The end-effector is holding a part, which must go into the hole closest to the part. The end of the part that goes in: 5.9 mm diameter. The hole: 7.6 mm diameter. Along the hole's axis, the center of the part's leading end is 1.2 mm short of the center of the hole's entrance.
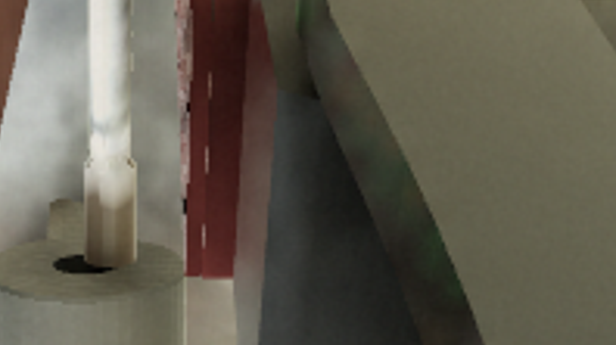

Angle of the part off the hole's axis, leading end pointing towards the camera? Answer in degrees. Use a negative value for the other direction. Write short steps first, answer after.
If it were straight, the part would be seen about 73° from end-on
It's seen about 72° from end-on
Its tail end leans 73 - 72 = 1° towards the camera, so its leading end points away from the camera
=> -1

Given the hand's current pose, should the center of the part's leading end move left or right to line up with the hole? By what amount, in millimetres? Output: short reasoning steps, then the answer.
Leading end at (110, 259), hole at (85, 264)
Gap along the axis ≈ 1.2 mm
Pushed straight in, it lands at (110, 269)
Its miss has a component of 24.5 px right
Scale that way ≈ 8.7 px/mm
Offset = 24.5 / 8.7 = 2.8 mm
=> Left, 2.8 mm
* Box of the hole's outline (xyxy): [52, 254, 119, 274]
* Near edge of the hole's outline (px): (85, 274)
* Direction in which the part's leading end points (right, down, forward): [-0.01, 0.99, 0.17]
